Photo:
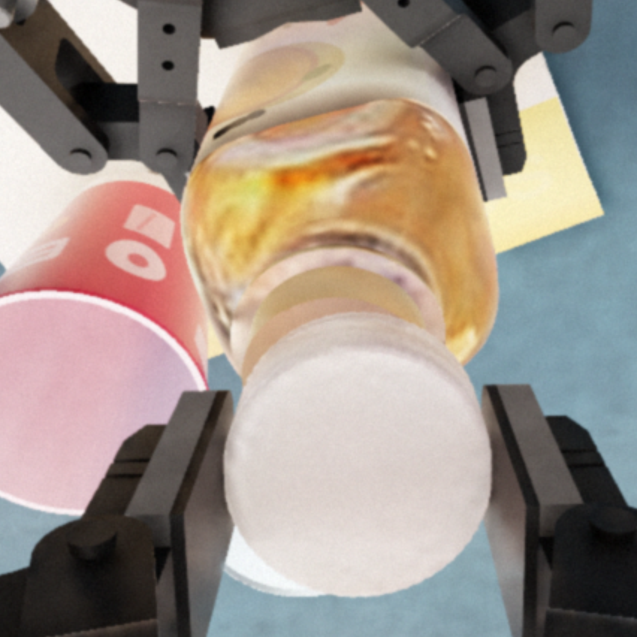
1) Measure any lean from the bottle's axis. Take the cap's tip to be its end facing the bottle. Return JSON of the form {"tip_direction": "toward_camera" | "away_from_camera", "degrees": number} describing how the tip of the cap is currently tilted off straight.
{"tip_direction": "away_from_camera", "degrees": 16}

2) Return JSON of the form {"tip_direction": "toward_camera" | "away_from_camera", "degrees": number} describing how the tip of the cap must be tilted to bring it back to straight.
{"tip_direction": "toward_camera", "degrees": 16}

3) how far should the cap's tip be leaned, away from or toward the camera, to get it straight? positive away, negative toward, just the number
-16°

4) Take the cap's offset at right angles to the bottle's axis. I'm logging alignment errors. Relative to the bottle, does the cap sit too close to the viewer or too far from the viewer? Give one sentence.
It sits too far from the viewer.

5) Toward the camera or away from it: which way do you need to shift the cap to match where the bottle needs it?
Toward

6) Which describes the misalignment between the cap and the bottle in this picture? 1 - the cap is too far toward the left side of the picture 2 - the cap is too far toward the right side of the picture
2

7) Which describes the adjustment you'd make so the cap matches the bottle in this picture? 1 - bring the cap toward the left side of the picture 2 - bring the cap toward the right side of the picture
1
